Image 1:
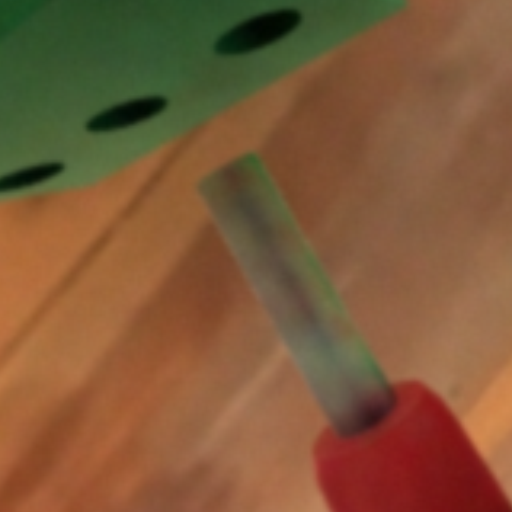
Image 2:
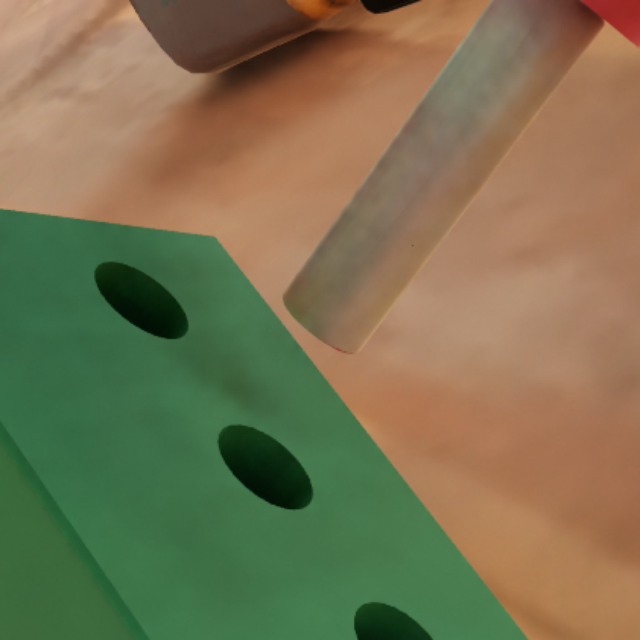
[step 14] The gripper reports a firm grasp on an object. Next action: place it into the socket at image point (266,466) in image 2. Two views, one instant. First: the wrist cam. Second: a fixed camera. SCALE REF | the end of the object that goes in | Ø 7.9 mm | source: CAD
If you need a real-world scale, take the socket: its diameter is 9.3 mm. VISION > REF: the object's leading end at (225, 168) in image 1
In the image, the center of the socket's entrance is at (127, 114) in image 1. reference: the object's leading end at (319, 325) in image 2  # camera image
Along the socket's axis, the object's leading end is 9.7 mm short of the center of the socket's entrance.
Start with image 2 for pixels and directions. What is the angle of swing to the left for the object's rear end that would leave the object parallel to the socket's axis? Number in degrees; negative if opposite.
-3
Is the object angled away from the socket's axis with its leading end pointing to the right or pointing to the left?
Right
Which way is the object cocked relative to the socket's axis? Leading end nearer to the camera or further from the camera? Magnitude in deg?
7 deg nearer
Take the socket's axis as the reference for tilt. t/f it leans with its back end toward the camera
false
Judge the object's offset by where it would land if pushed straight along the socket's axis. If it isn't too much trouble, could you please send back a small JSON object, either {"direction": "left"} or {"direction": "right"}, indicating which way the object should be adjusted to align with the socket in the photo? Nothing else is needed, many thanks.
{"direction": "right"}
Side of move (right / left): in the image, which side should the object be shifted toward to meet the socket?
Right
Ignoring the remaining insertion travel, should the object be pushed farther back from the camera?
No.
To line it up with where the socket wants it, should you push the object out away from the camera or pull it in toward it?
Pull in
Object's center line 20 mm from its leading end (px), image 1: (315, 327)
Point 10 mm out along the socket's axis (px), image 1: (159, 197)
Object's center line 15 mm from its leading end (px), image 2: (430, 172)
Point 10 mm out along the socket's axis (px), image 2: (338, 380)
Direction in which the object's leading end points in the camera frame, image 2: [-0.58, 0.70, 0.41]
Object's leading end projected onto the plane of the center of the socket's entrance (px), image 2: (253, 406)
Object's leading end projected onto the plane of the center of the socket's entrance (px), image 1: (193, 89)
